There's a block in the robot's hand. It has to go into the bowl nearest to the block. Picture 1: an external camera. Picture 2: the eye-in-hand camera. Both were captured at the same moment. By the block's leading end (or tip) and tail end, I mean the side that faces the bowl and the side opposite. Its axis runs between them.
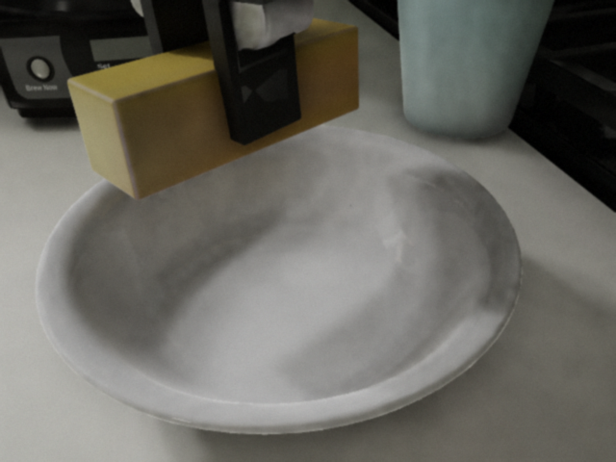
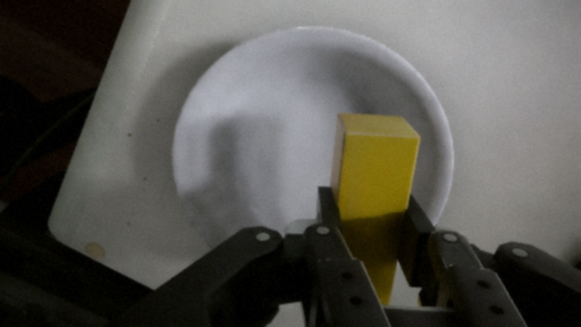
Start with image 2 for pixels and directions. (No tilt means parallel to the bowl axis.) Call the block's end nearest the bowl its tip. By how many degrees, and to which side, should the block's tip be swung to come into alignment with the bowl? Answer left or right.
4.5 degrees, right
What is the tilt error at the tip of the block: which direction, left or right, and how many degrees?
Left, 4.5°
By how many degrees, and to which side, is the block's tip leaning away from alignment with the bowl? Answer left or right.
4.5 degrees, left
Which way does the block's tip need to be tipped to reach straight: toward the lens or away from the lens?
Away from the lens, by 1.5°.
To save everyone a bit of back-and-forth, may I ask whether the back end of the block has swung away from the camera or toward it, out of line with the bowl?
Away
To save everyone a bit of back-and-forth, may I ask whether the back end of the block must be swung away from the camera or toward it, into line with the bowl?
Toward
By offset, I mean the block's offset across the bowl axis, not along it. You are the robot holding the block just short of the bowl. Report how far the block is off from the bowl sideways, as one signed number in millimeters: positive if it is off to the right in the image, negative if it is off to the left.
+22 mm
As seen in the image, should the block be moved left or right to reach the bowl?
Left
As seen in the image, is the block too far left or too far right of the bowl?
Too far right
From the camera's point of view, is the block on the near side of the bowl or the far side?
The far side.
